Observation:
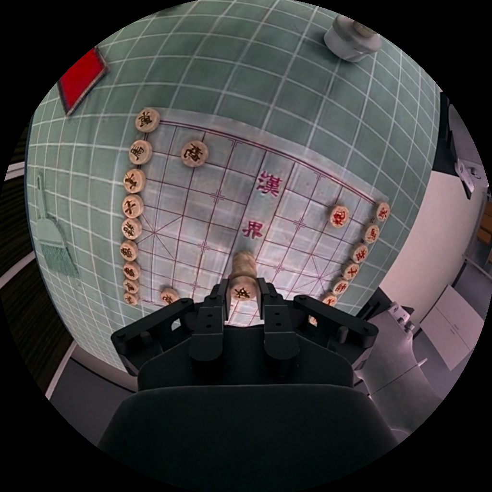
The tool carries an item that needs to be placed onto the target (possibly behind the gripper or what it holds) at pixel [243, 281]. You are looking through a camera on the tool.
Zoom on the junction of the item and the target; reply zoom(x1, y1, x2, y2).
zoom(200, 230, 300, 330)
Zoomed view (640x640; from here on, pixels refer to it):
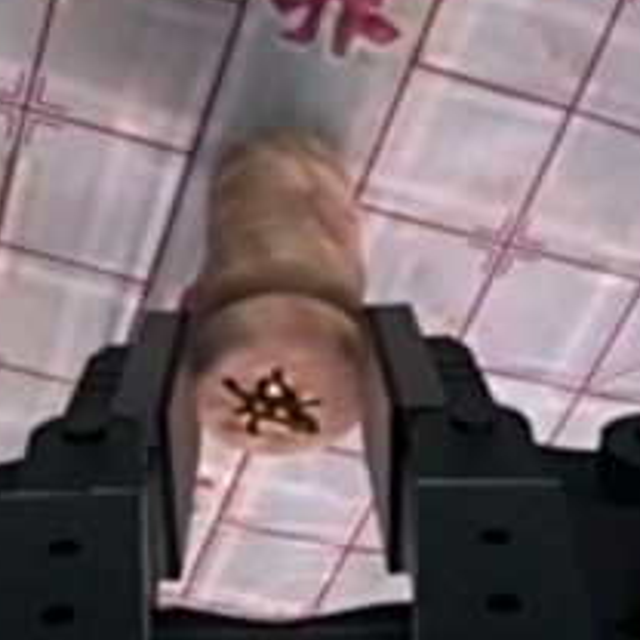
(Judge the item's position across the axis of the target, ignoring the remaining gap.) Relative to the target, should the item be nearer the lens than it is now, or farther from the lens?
Nearer
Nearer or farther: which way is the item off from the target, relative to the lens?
Farther
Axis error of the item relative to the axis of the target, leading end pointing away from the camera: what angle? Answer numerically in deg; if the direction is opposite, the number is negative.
-8
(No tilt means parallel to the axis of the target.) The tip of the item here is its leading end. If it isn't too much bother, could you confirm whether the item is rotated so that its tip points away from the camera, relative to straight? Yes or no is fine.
No
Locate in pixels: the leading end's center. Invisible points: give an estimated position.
(278, 352)
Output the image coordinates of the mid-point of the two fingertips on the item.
(280, 390)
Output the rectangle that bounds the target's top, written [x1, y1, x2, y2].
[192, 259, 364, 395]
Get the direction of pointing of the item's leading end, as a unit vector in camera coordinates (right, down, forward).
[-0.03, -0.55, 0.83]
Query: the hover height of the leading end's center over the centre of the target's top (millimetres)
2.1
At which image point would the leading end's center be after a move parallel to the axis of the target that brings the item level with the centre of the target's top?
(278, 342)
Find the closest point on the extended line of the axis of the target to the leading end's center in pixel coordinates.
(278, 339)
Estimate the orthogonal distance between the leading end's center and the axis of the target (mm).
2.2
